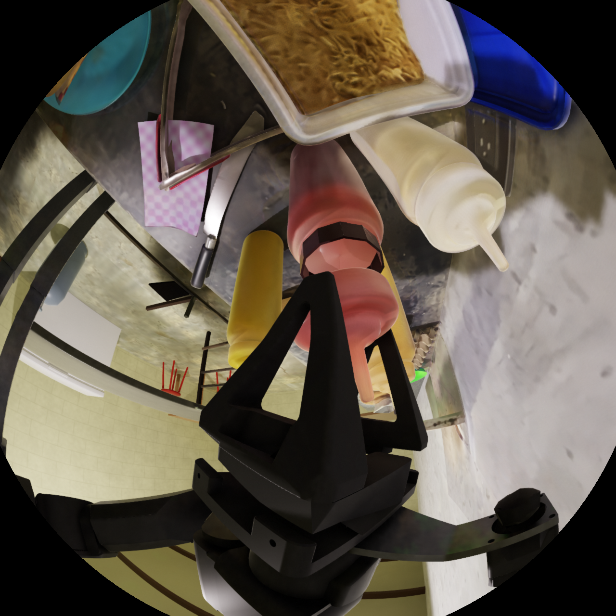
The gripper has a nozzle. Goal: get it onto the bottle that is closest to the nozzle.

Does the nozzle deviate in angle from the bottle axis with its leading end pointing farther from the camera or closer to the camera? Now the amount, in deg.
1° farther
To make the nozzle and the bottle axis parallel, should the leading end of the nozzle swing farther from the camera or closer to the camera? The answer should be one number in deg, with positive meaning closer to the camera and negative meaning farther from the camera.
1
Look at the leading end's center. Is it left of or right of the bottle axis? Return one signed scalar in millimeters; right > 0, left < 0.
-5
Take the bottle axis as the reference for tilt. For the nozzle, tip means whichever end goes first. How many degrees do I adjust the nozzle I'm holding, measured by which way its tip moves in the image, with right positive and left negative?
7°
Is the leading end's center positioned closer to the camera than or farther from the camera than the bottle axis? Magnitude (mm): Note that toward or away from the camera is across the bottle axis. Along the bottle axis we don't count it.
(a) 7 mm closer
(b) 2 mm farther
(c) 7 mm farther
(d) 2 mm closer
b
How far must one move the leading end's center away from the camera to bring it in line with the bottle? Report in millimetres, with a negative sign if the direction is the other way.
-2
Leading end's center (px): [339, 303]
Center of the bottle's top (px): [343, 270]
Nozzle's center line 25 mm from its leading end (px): [351, 344]
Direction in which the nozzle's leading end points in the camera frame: [-0.15, -0.78, 0.60]
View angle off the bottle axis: 47°
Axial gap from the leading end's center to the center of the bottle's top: 21 mm
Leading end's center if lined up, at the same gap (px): [349, 299]
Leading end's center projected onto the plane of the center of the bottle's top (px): [335, 274]
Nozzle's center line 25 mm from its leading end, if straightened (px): [345, 345]
